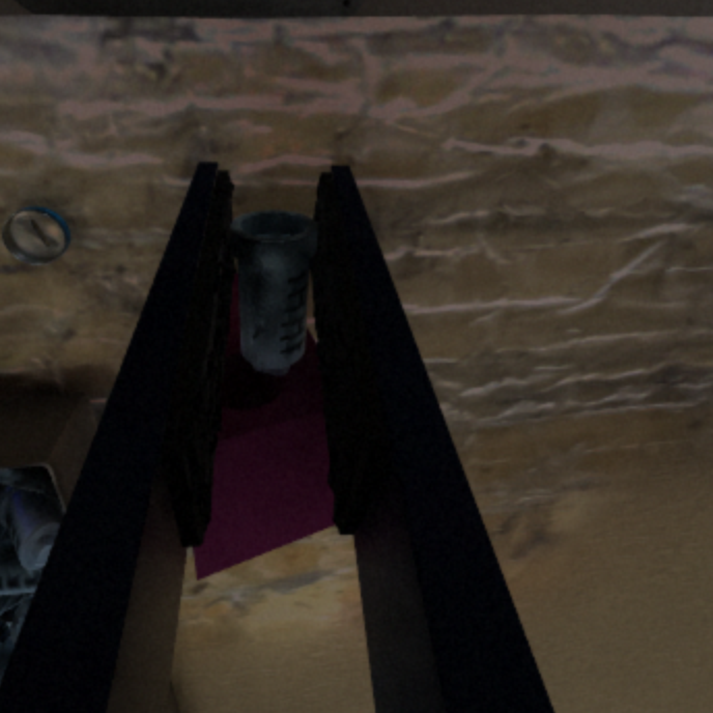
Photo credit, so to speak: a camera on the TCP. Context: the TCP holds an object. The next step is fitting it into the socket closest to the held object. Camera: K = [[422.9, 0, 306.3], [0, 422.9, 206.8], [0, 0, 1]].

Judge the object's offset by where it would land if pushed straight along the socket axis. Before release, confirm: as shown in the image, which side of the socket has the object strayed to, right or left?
Right
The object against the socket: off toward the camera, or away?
away
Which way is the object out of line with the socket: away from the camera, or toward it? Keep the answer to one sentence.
It is out of line away from the camera.
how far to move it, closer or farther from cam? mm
closer, 1.7 mm
